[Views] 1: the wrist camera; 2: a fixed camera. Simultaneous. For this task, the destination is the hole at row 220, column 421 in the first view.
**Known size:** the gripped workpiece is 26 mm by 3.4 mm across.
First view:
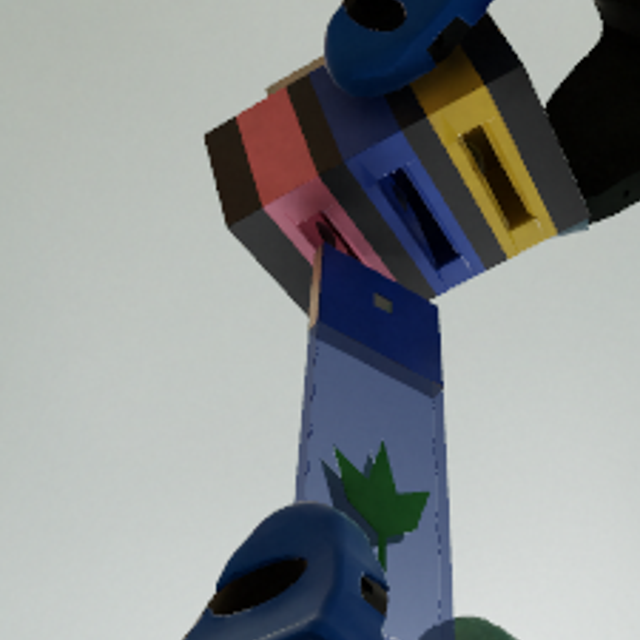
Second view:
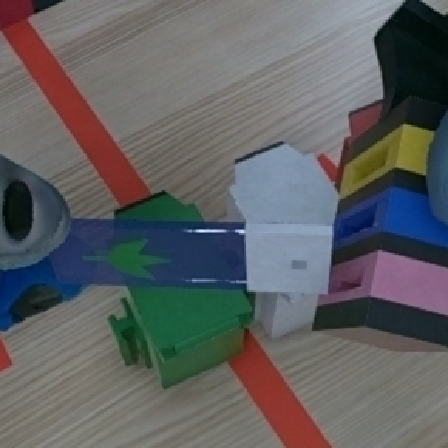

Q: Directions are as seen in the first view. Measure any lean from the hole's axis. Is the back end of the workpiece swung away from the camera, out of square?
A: No
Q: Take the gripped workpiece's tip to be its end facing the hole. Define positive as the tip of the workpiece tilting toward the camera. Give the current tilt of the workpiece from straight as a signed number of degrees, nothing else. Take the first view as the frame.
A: -14
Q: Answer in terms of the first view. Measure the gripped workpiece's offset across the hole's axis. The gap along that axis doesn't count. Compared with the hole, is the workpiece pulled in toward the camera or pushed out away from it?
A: Pushed out
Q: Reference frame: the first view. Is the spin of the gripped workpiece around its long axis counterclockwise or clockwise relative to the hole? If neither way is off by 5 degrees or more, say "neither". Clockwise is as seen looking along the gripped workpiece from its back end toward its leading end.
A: Counterclockwise
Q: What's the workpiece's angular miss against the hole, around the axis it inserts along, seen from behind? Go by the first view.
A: 29 degrees counterclockwise
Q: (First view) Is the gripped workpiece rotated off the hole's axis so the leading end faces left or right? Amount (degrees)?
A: Right, 12 degrees
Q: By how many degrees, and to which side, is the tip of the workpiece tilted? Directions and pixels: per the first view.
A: 12° to the right
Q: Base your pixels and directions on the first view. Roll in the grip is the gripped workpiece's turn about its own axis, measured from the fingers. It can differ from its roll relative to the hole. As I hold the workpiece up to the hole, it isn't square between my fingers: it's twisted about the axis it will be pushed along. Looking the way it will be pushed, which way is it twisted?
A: Counterclockwise
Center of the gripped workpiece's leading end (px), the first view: (378, 280)
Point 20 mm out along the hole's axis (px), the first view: (455, 299)
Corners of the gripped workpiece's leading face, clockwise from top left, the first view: (323, 240), (439, 306), (428, 317), (313, 253)
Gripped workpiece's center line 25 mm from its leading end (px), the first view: (377, 373)
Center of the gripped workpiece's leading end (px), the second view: (331, 260)
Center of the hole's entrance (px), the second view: (356, 223)
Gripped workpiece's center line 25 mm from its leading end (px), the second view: (235, 257)
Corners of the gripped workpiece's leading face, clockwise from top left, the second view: (334, 223), (334, 234), (328, 294), (328, 284)
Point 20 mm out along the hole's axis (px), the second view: (285, 204)
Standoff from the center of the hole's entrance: 5.5 mm
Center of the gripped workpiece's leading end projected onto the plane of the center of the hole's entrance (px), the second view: (351, 265)
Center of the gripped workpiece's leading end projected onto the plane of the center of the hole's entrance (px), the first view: (370, 259)
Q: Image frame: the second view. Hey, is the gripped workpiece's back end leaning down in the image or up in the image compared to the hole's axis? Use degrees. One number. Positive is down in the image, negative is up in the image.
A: 13
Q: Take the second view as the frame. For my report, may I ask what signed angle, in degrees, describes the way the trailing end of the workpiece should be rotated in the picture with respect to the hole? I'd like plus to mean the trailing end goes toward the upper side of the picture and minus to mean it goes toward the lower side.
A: +13°
